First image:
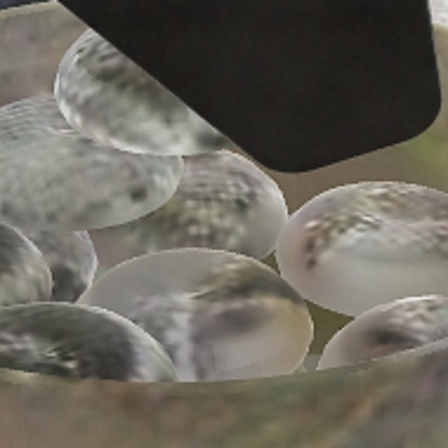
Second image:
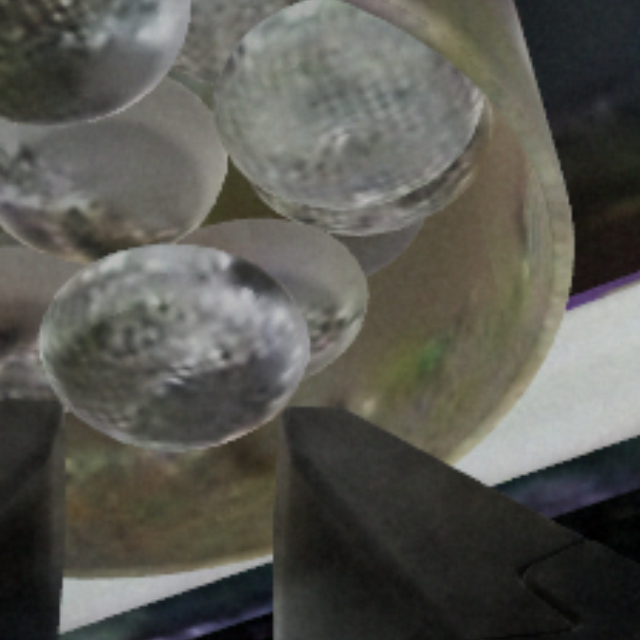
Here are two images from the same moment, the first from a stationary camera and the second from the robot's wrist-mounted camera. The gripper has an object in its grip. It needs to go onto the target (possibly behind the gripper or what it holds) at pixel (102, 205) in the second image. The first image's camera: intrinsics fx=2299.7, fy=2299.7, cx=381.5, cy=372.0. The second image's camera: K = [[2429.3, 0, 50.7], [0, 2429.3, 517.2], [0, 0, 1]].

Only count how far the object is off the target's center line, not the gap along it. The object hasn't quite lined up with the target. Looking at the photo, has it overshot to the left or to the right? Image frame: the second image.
It has overshot to the right.
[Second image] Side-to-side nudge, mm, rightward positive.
-3.9 mm
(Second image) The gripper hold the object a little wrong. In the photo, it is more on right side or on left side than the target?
Right side
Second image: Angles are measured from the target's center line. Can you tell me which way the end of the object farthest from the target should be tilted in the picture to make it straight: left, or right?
Right
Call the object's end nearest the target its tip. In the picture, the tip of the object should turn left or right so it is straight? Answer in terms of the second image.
left
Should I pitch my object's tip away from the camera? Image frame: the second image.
No.
